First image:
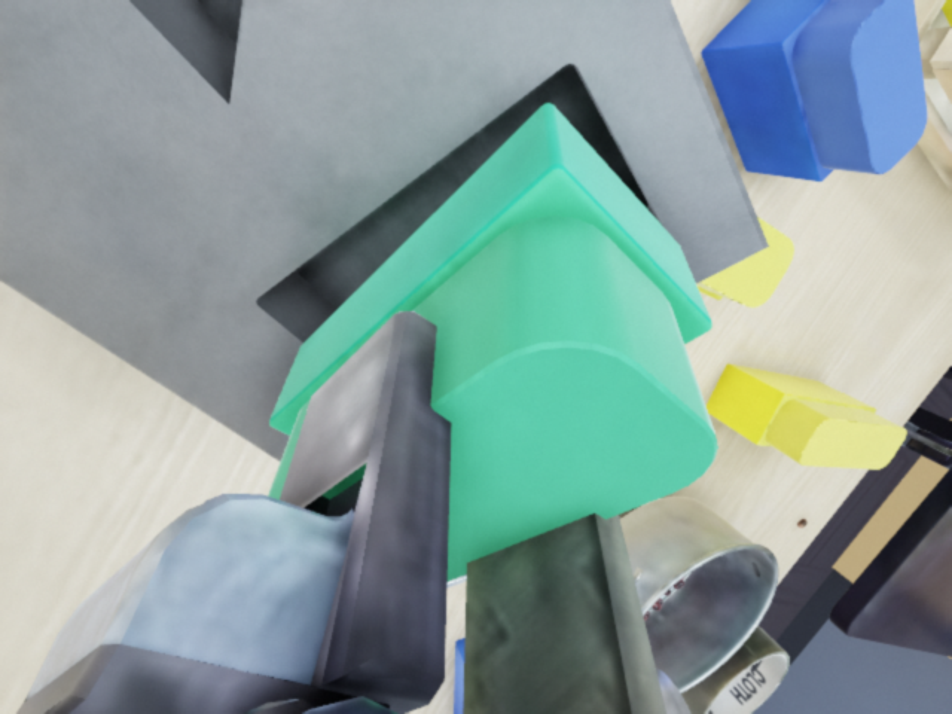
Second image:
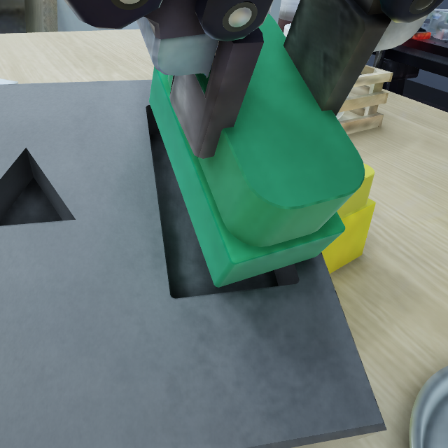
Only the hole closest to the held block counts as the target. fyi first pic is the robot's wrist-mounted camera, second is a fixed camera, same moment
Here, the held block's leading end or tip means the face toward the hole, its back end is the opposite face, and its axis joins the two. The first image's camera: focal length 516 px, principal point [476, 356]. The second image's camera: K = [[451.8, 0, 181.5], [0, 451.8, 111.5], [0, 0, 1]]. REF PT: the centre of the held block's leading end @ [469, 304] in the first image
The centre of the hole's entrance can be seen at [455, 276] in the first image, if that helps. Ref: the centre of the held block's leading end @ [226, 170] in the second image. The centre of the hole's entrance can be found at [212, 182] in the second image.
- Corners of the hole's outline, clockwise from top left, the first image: [253, 301], [573, 58], [675, 249], [384, 409]
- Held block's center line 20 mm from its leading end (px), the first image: [461, 391]
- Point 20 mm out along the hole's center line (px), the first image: [451, 348]
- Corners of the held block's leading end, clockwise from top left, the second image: [148, 98], [233, 84], [319, 256], [215, 288]
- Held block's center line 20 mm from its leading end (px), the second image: [242, 133]
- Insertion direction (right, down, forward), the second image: [-0.10, 0.66, 0.74]
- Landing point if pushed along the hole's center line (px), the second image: [223, 180]
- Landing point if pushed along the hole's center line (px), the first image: [470, 288]

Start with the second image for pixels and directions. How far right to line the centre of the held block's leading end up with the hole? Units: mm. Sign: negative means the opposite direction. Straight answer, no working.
-2.8

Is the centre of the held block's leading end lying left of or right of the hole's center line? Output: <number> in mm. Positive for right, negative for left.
+2.8

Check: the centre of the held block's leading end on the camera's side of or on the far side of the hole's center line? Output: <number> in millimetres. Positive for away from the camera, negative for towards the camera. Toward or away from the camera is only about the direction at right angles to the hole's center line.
+2.0

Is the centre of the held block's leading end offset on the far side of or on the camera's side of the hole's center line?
Far side

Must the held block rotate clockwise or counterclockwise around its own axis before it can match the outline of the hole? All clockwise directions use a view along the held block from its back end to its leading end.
Clockwise

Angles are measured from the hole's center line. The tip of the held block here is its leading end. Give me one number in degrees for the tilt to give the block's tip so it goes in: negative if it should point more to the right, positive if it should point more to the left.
-4°

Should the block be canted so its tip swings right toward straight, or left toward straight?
Right

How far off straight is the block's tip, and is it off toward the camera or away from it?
3°, away from the camera

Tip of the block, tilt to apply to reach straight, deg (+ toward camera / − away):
3°
